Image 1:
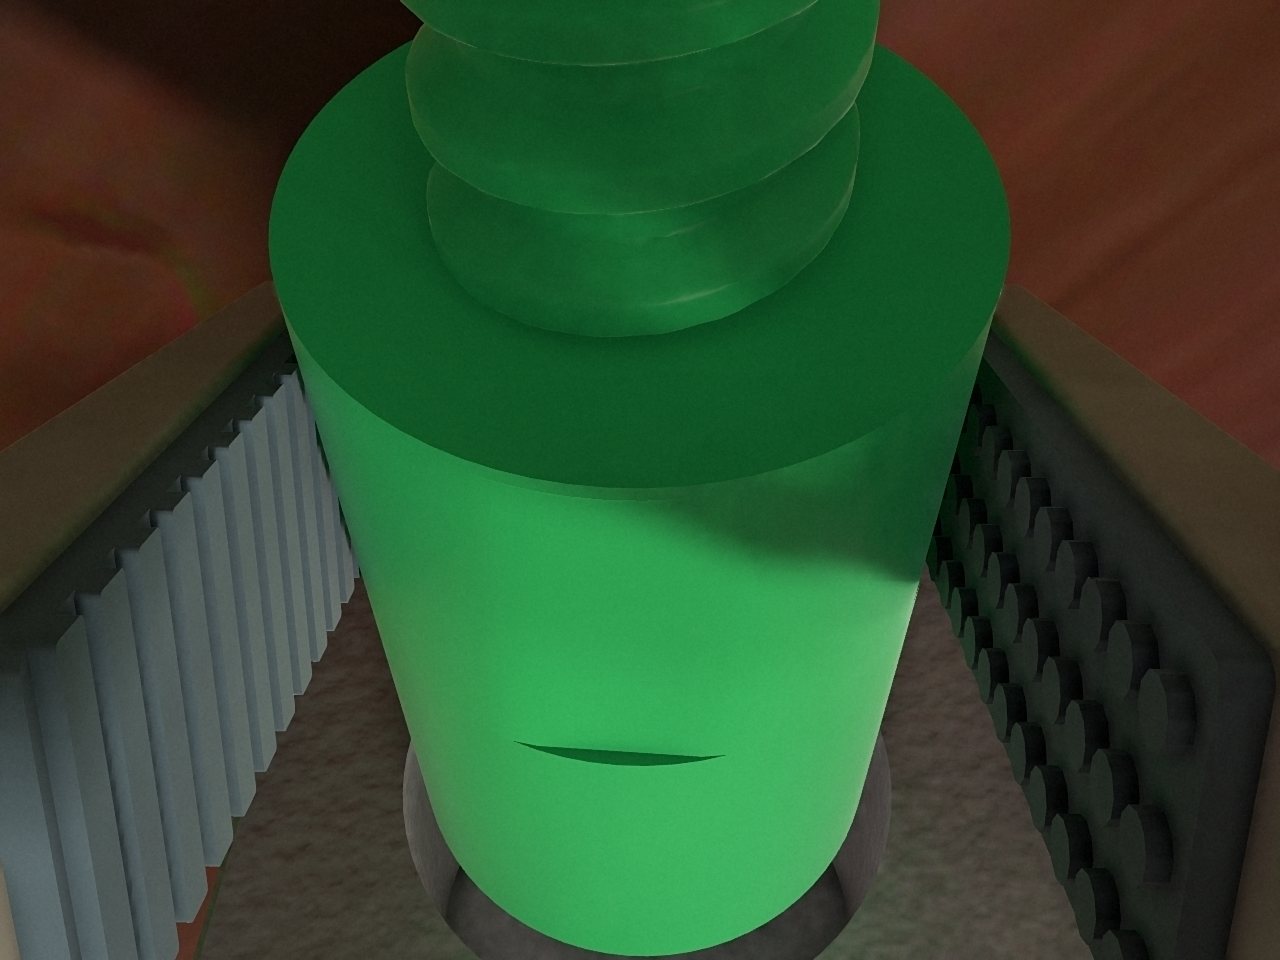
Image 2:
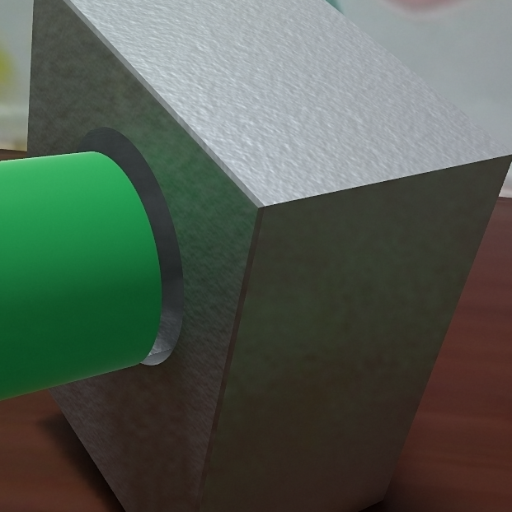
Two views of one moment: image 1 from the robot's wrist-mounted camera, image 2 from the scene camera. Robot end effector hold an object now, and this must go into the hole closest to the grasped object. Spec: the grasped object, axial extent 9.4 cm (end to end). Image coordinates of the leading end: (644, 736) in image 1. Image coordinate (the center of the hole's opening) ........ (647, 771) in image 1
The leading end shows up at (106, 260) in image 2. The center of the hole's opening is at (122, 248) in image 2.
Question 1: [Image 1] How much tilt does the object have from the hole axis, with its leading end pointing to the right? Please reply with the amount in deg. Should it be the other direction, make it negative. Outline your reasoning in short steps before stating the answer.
Leading end at (644, 736)
50 mm back along its center line: (640, 392)
If it were straight, that would be at (644, 364)
The difference has a component of 3.1 px to the left
At about 14.77 px/mm, that's 3.1 / 14.77 = 0.2 mm
Its tail end leans asin(0.2 / 50) = 0° that way
So: 0
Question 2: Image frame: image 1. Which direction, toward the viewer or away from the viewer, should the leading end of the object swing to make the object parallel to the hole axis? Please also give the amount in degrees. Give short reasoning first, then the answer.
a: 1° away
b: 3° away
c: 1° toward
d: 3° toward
Leading end at (644, 736)
50 mm back along its center line: (640, 392)
If it were straight, that would be at (644, 364)
The difference has a component of 27.3 px toward the viewer
At about 10.53 px/mm, that's 27.3 / 10.53 = 2.6 mm
Its tail end leans asin(2.6 / 50) = 3° that way, so its leading end points away from the viewer
So: d
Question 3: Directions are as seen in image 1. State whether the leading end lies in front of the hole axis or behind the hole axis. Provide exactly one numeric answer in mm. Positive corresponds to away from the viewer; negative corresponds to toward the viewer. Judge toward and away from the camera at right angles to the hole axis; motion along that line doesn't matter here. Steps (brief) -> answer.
Image 1: leading end at (644, 736), hole at (647, 771)
Image 2: leading end at (106, 260), hole at (122, 248)
Let g be the gap along the axis, d the offset away from image 1's camera, and s the offset to the right in image 1
s ≈ -0.2 mm
In image 1 it looks 3.3 mm out along the axis: 0.48 g + 0.88 d = 3.3
In image 2 it looks 3.4 mm out along the axis: 0.92 g + 0.24 d + 0.31 s = 3.4
Solving: g = 3.2 mm, d = 2.0 mm
So: 2.0
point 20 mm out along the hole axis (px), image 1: (647, 657)
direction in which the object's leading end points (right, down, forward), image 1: [0.01, 0.61, 0.79]
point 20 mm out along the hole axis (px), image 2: (19, 270)
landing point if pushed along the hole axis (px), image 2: (122, 256)
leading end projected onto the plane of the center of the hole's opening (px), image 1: (644, 753)
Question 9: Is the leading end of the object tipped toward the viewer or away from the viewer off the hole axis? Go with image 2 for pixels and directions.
away
